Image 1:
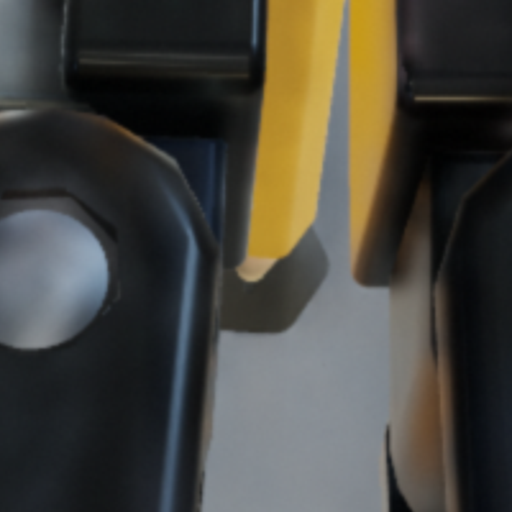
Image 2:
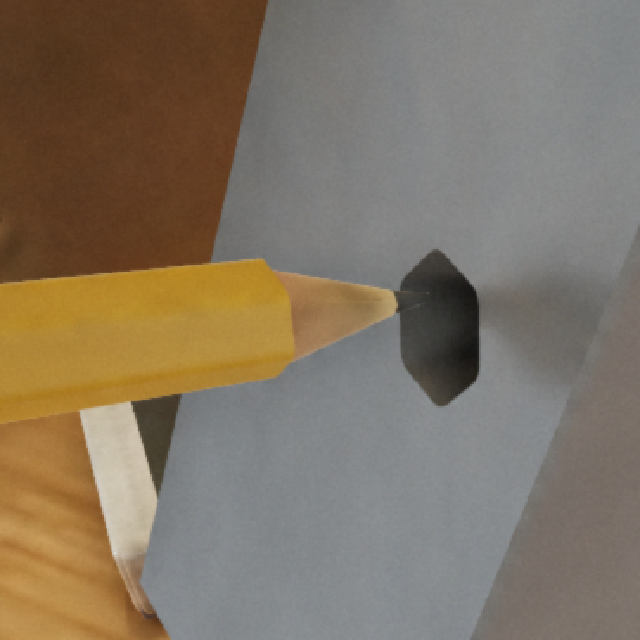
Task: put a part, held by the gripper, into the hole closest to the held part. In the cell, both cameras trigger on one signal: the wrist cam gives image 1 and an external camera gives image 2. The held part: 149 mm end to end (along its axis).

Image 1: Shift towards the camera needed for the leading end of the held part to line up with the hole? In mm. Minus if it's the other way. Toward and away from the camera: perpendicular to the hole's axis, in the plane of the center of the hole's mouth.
-3
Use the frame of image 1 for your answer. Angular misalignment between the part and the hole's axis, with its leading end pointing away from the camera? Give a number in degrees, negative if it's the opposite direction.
-4
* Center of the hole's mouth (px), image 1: [249, 261]
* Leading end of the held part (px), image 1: [249, 291]
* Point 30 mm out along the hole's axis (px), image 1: [267, 64]
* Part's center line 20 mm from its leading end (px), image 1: [263, 148]
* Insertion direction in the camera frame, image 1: [-0.13, 0.57, 0.81]
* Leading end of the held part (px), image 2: [430, 297]
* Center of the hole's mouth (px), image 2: [438, 329]
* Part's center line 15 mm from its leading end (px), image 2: [218, 324]
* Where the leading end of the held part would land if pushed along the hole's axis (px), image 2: [447, 296]
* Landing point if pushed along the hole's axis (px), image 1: [248, 298]
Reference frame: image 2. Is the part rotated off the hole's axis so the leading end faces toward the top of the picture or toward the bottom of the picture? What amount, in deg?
3° up
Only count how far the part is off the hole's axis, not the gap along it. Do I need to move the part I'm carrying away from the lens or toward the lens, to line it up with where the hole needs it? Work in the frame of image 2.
I need to move it away from the lens.
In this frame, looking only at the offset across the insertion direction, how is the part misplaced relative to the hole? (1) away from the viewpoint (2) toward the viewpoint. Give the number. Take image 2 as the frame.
2
